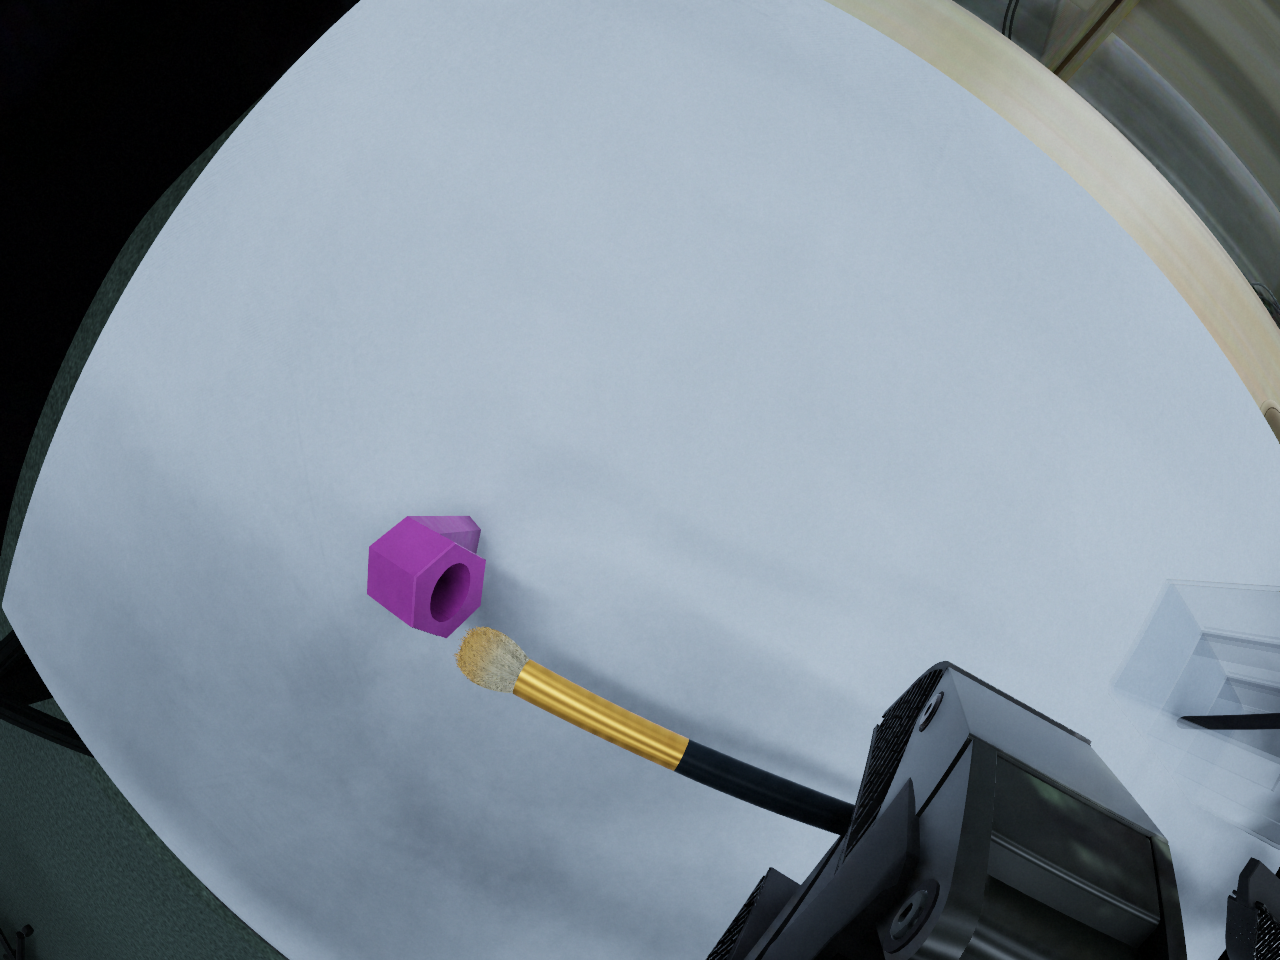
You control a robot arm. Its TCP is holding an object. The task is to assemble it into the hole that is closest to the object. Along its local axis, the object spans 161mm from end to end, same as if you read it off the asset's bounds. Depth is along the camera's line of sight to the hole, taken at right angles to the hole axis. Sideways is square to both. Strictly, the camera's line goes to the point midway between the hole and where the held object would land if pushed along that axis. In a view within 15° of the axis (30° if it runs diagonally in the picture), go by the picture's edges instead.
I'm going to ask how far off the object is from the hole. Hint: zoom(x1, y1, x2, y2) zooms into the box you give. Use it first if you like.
zoom(360, 480, 650, 770)
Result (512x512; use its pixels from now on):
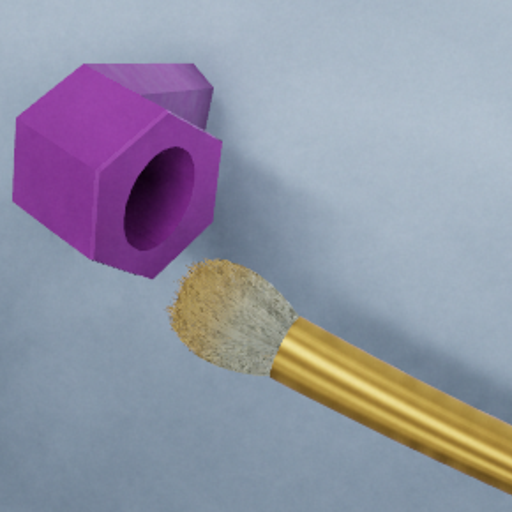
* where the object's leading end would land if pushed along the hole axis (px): (135, 256)
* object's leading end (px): (177, 284)
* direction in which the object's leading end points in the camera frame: [-0.90, -0.40, 0.17]
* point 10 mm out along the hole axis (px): (214, 232)
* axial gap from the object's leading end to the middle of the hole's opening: 7.9 mm
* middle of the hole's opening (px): (159, 199)
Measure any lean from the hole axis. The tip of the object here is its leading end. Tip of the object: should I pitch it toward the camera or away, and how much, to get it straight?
Away, 19°
